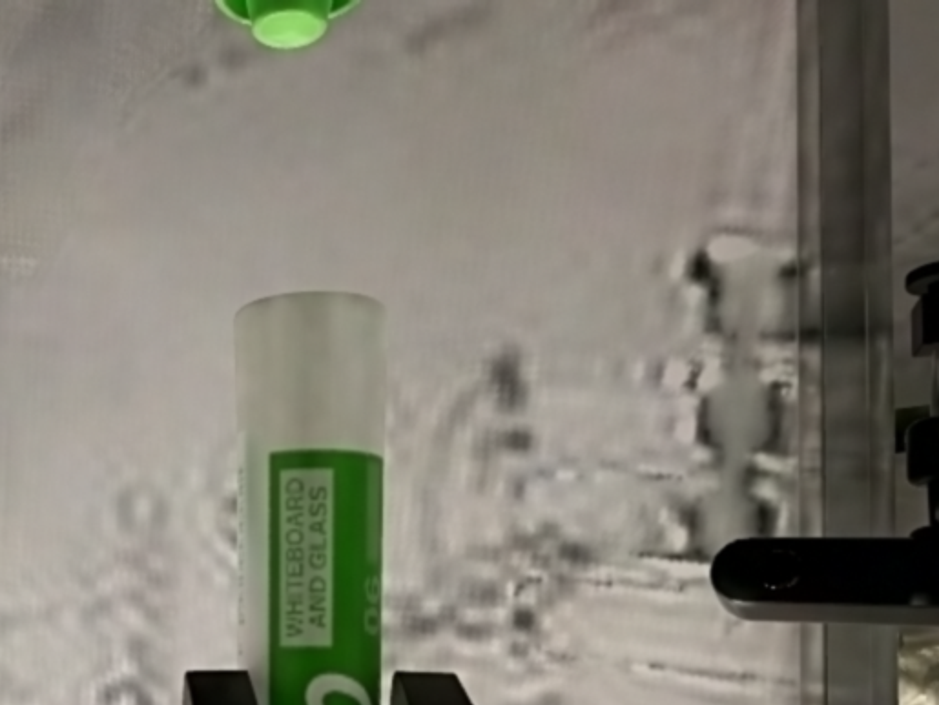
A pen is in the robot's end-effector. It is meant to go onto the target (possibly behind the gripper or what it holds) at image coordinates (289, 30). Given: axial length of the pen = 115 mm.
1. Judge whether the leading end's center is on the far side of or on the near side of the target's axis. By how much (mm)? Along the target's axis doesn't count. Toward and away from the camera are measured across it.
Far side, 5 mm
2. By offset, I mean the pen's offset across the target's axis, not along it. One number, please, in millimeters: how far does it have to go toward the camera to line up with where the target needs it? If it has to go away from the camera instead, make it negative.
+5 mm
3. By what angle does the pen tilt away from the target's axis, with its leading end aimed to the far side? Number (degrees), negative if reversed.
-4
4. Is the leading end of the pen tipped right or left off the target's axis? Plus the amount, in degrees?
Left, 1°
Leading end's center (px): (310, 311)
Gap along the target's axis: 33 mm
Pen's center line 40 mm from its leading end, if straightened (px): (304, 640)
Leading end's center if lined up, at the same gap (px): (283, 296)
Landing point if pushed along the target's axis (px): (315, 51)
